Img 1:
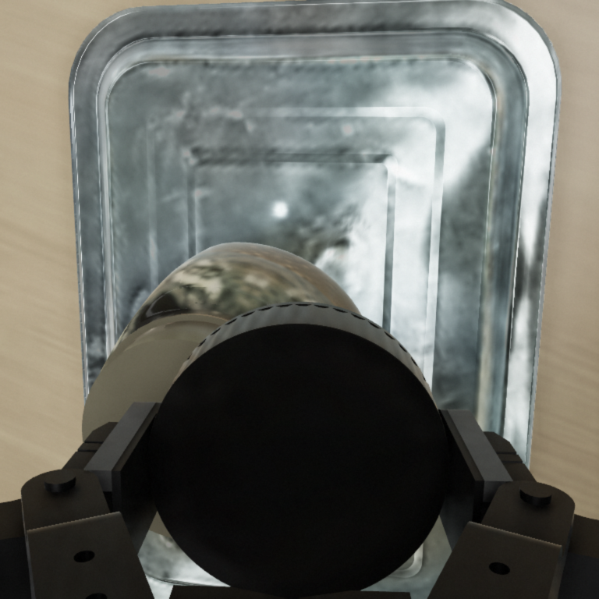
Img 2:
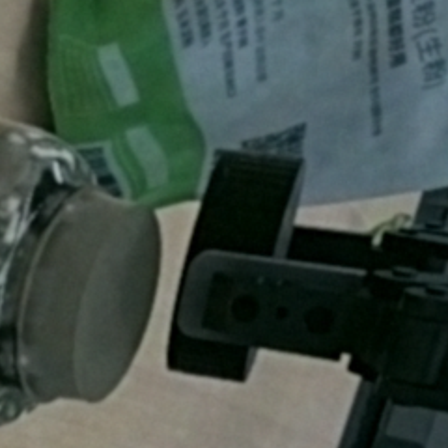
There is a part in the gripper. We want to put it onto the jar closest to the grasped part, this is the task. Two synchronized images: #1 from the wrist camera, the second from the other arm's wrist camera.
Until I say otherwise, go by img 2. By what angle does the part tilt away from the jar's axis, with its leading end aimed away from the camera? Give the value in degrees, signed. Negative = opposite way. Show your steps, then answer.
If it were straight, the part would be seen about 74° from end-on
It's seen about 84° from end-on
Its rear end leans 84 - 74 = 10° away from the camera, so its leading end points toward the camera
Answer: -10
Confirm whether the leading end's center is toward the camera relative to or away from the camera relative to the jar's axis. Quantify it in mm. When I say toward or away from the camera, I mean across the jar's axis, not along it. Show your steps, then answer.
Img 2: leading end at (197, 262), jar at (119, 305)
Img 1: leading end at (300, 432), jar at (179, 442)
Let g be the gap along the axis, d the offset away from img 2's camera, and s the offset downward in img 2
s ≈ -15.3 mm
In img 2 it looks 16.6 mm out along the axis: 0.95 g + 0.32 d + 0.01 s = 16.6
In img 1 it looks 19.0 mm across the axis (right is positive): 0.87 d + 0.5 s = 19.0
Solving: g = 7.3 mm, d = 30.6 mm
Answer: Away, 30.6 mm
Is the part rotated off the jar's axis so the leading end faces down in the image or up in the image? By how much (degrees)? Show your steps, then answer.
Leading end at (197, 262)
10 mm back along its center line: (236, 268)
If it were straight, that would be at (235, 268)
The difference has a component of 0.4 px up in the image
At about 3.69 px/mm, that's 0.4 / 3.69 = 0.1 mm
Its rear end leans asin(0.1 / 10) = 1° that way, so its leading end points down in the image
Answer: Down, 1°
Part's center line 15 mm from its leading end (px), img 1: (299, 461)
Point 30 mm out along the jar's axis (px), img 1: (127, 497)
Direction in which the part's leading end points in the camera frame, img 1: [0.02, -0.22, 0.98]
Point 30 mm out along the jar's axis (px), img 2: (239, 328)
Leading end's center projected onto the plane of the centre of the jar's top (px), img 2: (170, 257)
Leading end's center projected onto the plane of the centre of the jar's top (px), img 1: (306, 421)
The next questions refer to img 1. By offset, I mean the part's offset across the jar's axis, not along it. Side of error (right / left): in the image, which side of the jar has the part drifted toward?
Right
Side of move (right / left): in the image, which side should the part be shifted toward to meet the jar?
Left
